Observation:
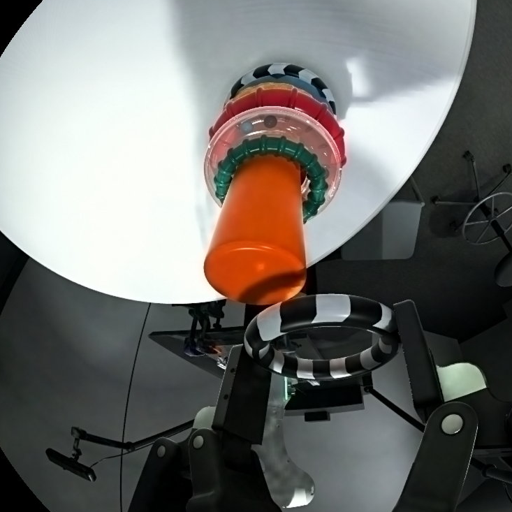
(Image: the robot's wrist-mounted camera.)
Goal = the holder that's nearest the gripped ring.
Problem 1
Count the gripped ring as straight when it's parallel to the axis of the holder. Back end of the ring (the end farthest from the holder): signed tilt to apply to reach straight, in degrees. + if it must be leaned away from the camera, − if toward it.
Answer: 5°
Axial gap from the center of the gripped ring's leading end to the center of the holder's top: 16.6 mm
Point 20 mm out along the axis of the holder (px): (249, 330)
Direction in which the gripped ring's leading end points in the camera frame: [-0.04, -0.69, 0.72]
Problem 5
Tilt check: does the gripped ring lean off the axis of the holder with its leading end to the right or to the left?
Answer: Right
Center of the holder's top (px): (253, 282)
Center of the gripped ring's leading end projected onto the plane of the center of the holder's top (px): (320, 298)
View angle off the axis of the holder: 56°
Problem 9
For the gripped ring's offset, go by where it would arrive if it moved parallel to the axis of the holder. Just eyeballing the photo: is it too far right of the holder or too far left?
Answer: It's too far right.
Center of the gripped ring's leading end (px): (323, 335)
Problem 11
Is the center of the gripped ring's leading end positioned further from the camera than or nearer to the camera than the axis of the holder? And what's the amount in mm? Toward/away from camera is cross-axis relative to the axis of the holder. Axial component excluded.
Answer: Further, 12.0 mm
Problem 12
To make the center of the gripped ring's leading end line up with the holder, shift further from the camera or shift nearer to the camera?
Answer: Nearer
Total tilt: 5°
